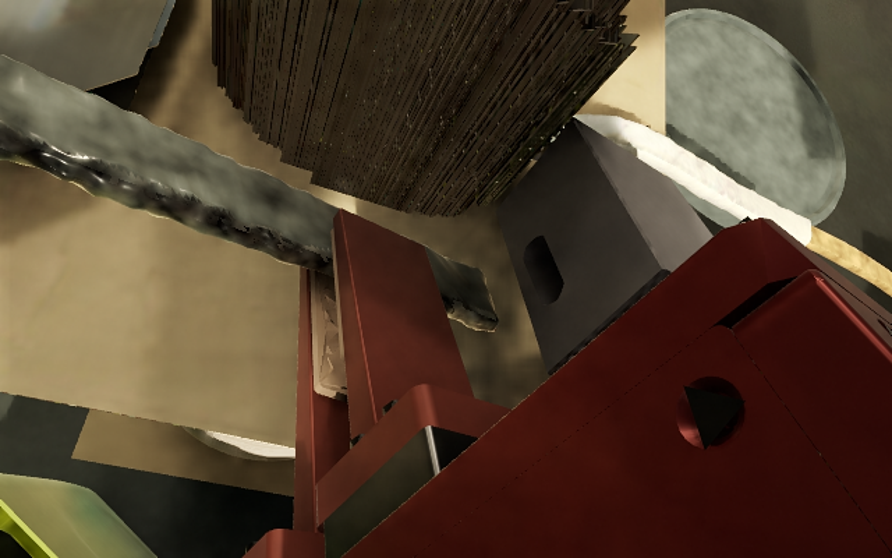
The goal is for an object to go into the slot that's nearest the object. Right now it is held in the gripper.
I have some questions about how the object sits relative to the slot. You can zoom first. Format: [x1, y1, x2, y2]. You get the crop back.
[160, 78, 640, 558]
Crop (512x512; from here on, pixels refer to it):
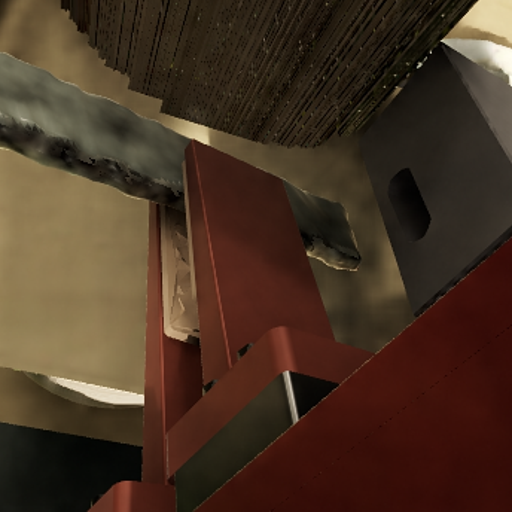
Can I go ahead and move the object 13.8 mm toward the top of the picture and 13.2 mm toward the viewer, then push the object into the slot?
No. Swing the object's rear end 5° away from the viewer, pivoting on its leading end. Then make that move, and slide it straight in.
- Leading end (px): (349, 239)
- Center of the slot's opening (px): (407, 204)
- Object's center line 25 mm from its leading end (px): (272, 208)
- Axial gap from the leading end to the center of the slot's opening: 3.0 mm
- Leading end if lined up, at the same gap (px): (398, 200)
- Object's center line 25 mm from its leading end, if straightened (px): (268, 206)
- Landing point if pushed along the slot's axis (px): (358, 243)
